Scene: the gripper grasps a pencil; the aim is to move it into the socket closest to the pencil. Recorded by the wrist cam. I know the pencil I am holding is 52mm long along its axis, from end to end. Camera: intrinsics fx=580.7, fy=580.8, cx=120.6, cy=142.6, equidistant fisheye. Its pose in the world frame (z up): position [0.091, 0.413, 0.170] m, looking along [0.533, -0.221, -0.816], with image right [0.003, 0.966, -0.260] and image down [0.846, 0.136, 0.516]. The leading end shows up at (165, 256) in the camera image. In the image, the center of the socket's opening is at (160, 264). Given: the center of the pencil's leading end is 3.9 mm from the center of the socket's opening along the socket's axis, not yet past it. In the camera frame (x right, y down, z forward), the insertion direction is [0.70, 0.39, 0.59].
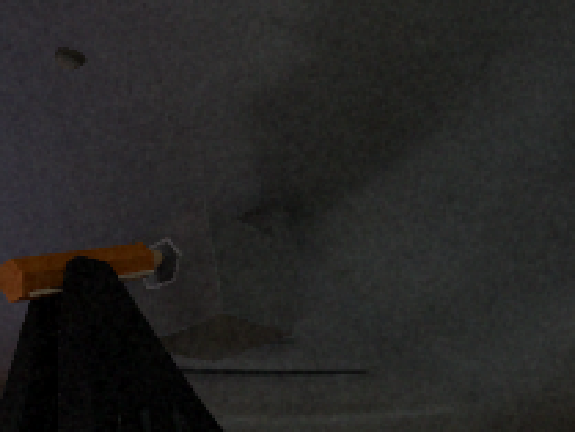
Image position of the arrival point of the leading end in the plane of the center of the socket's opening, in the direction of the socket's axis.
(174, 260)
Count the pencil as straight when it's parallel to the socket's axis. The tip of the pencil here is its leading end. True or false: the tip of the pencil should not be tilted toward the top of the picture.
True
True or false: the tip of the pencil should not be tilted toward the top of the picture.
True
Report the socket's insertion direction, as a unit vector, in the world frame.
[0.65, 0.60, -0.46]
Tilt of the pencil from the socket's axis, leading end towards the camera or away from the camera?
away
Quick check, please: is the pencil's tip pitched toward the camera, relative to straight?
No
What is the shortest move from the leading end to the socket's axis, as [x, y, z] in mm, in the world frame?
[3.2, -3.9, -0.6]
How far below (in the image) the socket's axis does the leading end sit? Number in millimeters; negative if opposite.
-2.6
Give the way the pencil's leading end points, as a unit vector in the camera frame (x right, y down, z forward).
[0.70, 0.03, 0.72]
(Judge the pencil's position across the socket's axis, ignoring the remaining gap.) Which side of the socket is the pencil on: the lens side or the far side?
the lens side
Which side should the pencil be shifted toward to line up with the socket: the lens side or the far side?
the far side
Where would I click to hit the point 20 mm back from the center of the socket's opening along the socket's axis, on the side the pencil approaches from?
(111, 245)
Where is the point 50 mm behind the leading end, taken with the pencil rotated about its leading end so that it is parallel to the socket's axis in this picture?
(20, 196)
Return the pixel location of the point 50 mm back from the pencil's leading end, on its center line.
(18, 279)
